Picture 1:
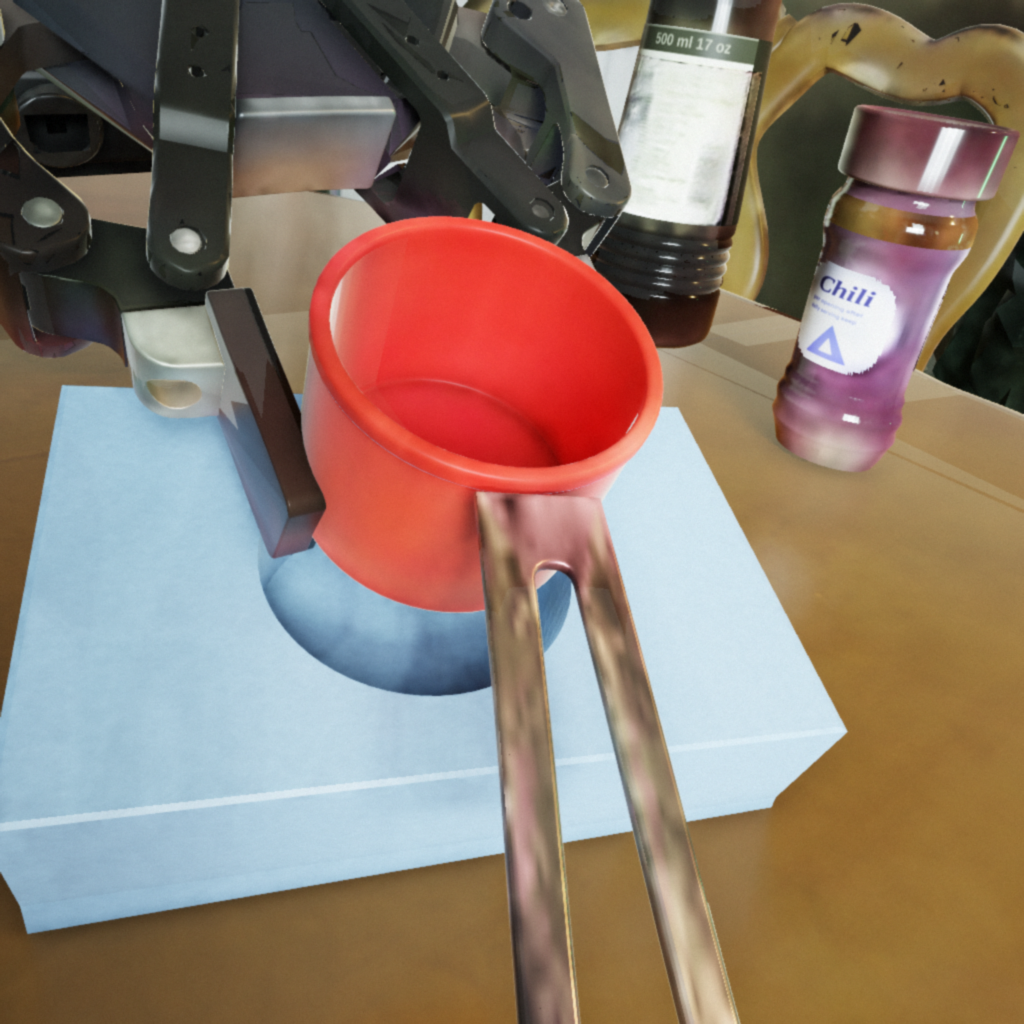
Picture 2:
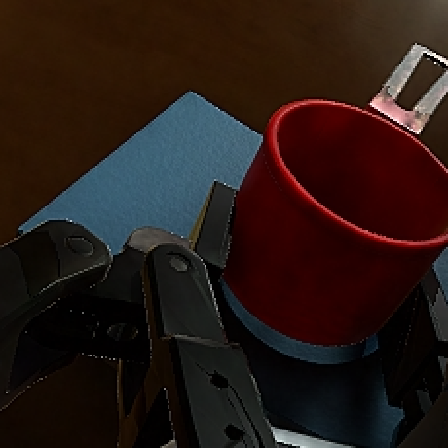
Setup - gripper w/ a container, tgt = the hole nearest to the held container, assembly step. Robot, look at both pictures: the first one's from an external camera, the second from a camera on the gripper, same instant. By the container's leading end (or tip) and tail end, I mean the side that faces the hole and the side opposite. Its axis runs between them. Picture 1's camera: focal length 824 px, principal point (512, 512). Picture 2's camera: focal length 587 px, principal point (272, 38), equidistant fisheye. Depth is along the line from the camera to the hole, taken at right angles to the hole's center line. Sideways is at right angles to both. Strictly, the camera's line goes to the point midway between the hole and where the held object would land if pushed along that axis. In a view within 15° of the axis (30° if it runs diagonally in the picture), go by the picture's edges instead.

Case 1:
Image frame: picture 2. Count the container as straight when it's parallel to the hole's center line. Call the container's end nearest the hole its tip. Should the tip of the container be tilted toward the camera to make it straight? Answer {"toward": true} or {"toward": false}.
{"toward": false}
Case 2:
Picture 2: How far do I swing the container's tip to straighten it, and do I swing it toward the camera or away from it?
8°, away from the camera
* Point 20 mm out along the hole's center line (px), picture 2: (342, 235)
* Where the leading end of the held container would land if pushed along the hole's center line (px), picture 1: (431, 524)
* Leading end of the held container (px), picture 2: (306, 268)
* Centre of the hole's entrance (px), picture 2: (313, 276)
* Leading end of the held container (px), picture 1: (441, 486)
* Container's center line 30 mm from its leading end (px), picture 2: (358, 186)
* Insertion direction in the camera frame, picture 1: [-0.24, 0.67, 0.71]
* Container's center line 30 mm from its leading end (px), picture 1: (485, 365)
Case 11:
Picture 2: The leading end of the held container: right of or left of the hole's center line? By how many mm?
Left, 2.6 mm
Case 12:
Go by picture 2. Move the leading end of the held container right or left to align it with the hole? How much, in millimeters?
Right, 2.6 mm
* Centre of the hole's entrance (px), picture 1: (421, 556)
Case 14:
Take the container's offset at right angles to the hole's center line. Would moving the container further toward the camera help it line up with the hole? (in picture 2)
No
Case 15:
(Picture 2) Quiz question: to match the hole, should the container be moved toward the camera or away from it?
Away from it
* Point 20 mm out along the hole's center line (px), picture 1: (441, 476)
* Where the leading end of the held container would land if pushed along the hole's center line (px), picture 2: (292, 288)
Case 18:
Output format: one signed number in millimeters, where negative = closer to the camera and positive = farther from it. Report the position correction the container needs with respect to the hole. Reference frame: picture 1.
-8.0
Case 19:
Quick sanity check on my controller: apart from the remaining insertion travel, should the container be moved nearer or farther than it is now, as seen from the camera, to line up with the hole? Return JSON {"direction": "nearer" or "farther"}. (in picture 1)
{"direction": "nearer"}
